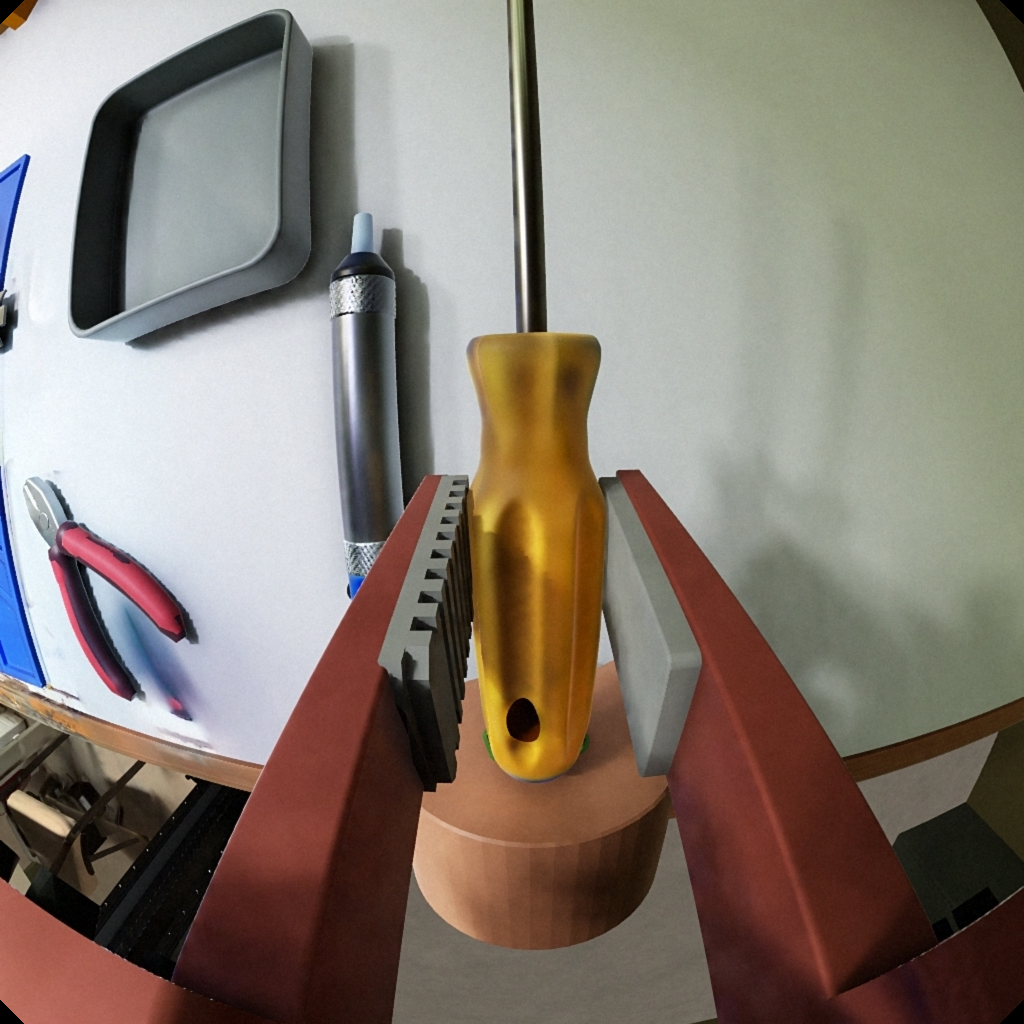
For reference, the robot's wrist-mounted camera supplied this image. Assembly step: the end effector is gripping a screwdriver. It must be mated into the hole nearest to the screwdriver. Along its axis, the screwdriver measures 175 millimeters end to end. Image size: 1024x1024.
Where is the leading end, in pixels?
[536, 762]
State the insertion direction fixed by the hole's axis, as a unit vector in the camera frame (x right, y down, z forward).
[0.03, 0.98, 0.18]
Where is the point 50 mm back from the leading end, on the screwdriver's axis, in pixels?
[535, 522]
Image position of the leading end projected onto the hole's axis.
[535, 727]
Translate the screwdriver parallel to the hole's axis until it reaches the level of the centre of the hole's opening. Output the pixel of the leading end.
[536, 773]
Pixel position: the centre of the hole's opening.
[535, 737]
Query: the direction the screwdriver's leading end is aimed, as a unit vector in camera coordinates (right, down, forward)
[0.03, 0.95, 0.31]
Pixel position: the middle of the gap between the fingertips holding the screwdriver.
[534, 529]
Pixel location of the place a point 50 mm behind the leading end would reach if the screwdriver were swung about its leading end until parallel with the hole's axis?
[533, 512]
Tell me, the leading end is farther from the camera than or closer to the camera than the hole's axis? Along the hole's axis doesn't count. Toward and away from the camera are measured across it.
closer
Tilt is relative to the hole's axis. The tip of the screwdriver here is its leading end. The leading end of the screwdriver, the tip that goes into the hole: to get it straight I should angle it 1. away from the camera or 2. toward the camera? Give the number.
2
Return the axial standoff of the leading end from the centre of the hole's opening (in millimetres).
2.9 mm
